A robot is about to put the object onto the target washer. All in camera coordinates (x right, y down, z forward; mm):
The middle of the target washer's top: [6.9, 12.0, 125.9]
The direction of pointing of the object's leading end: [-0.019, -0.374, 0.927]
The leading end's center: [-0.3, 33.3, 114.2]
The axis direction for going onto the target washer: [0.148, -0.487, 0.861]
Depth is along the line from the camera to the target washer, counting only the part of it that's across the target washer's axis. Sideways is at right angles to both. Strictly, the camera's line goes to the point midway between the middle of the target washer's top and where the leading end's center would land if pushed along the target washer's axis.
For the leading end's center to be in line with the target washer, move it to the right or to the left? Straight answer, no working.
Right

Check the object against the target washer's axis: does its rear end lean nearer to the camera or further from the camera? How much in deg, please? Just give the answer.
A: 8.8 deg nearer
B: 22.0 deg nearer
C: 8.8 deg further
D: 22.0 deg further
A

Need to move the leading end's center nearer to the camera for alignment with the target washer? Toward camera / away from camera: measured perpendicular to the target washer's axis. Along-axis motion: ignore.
Yes

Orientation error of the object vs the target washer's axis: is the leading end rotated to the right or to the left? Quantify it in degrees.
Left, 8.4 deg
